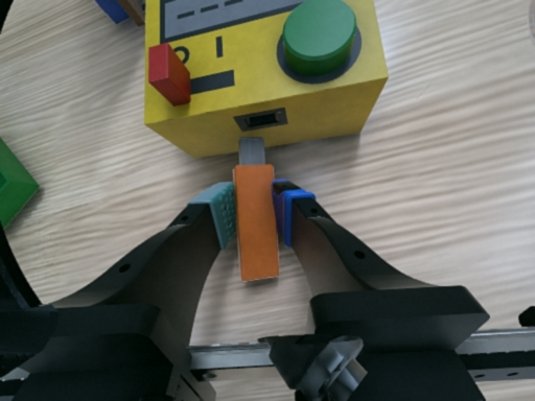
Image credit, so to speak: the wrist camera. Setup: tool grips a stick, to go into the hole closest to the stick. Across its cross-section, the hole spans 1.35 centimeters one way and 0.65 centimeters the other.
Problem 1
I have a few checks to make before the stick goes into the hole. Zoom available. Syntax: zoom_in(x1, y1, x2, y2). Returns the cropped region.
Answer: zoom_in(160, 100, 320, 260)
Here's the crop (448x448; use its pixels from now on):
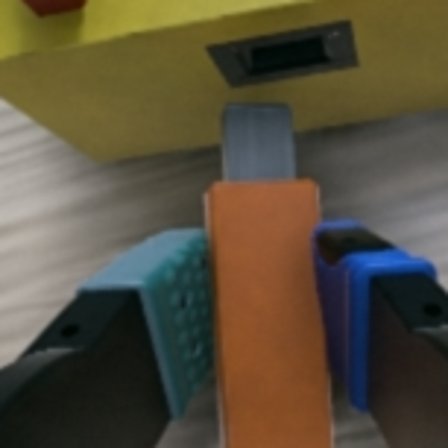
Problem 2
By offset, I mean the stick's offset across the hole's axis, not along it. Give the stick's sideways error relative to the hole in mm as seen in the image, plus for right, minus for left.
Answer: -6.0 mm
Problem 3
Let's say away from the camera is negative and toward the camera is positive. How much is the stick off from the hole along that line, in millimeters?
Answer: -7.8 mm
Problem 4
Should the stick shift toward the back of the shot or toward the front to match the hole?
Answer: Toward the front
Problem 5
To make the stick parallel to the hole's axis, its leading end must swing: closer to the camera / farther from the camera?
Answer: Farther
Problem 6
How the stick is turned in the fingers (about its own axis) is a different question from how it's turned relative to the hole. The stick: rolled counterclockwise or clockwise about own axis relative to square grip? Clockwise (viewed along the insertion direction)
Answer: Clockwise
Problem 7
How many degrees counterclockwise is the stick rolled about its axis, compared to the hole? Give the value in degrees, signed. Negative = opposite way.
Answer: -23.3
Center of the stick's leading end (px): (255, 105)
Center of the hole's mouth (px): (285, 57)
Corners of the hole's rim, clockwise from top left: (237, 52), (324, 36), (330, 60), (249, 75)
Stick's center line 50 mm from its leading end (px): (272, 378)
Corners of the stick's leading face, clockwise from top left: (222, 102), (292, 101), (285, 109), (219, 109)
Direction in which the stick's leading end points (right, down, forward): [-0.06, -1.00, -0.05]
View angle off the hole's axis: 59.9°
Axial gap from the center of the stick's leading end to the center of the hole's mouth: 4.6 mm
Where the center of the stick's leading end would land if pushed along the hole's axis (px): (253, 82)
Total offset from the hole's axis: 9.8 mm
